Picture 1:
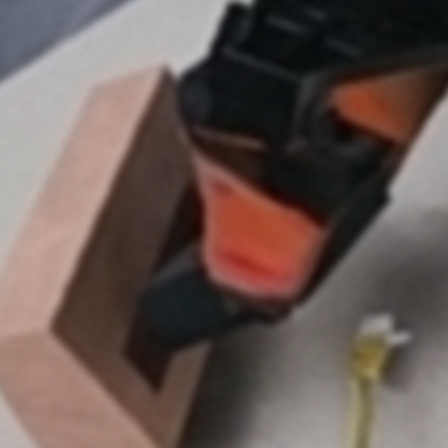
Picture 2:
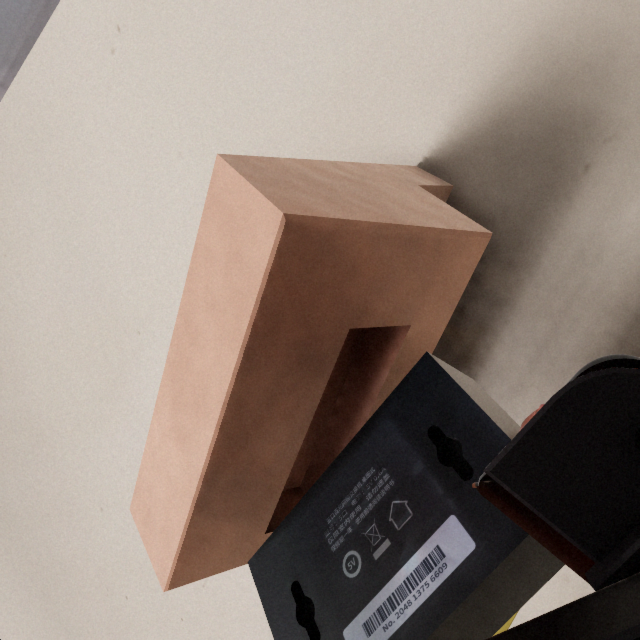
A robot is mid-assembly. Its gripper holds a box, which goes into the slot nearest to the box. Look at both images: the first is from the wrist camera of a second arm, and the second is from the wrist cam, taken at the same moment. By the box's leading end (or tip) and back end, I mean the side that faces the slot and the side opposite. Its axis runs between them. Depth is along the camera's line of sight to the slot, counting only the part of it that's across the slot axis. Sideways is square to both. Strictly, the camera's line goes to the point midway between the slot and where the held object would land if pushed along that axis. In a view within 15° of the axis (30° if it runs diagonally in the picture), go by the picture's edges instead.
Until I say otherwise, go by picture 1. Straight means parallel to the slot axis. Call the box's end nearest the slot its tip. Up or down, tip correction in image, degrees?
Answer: Up 10.3°
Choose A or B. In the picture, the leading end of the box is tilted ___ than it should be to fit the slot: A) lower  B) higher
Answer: A
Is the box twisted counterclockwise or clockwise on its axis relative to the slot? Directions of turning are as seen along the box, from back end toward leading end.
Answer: clockwise
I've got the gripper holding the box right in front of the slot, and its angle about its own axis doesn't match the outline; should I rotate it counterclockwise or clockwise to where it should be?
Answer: Rotate it 22.4° counterclockwise.
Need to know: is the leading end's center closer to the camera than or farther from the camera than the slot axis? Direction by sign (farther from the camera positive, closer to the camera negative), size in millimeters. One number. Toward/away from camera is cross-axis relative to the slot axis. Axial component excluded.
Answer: -0.3
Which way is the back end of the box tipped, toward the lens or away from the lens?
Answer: Toward the lens
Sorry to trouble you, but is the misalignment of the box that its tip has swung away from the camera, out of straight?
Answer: Yes
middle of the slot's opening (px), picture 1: (174, 281)
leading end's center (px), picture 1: (211, 268)
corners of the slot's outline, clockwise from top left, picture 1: (188, 177), (220, 221), (158, 396), (120, 353)
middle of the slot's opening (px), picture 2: (333, 436)
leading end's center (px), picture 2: (359, 471)
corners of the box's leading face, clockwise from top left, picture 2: (426, 351), (473, 379), (302, 572), (247, 562)
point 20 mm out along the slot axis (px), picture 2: (370, 483)
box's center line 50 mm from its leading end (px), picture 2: (455, 629)
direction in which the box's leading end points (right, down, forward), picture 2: [-0.38, -0.51, 0.77]
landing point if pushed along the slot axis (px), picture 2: (329, 434)
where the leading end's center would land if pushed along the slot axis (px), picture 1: (172, 275)
